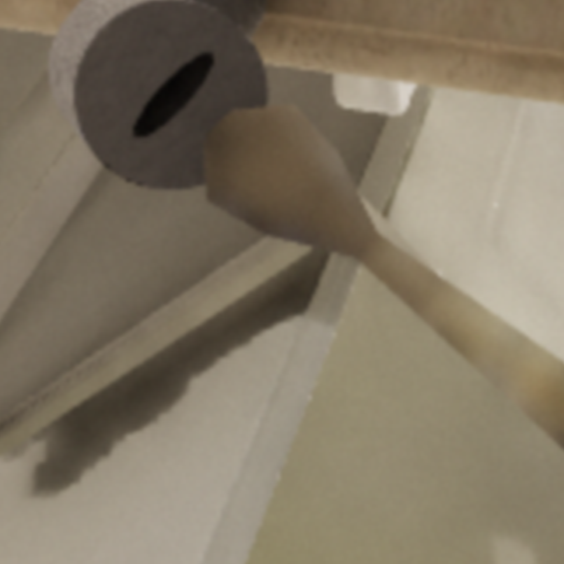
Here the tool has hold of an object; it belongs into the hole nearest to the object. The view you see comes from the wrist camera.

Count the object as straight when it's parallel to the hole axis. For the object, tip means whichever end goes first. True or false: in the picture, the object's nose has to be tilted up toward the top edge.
False

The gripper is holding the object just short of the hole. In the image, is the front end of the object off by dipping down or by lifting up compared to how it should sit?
up

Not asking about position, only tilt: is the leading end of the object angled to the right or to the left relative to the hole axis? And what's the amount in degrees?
left, 5 degrees

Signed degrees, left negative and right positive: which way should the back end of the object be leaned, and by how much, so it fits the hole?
-5°

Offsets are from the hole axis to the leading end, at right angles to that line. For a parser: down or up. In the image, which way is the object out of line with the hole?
down

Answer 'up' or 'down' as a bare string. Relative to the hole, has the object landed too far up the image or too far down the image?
down

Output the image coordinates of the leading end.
[219, 127]

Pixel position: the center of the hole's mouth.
[173, 95]

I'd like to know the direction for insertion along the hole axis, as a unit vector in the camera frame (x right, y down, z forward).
[-0.35, -0.15, 0.92]

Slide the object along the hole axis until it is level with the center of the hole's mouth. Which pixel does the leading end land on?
[180, 101]

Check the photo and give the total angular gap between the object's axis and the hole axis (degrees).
8 degrees
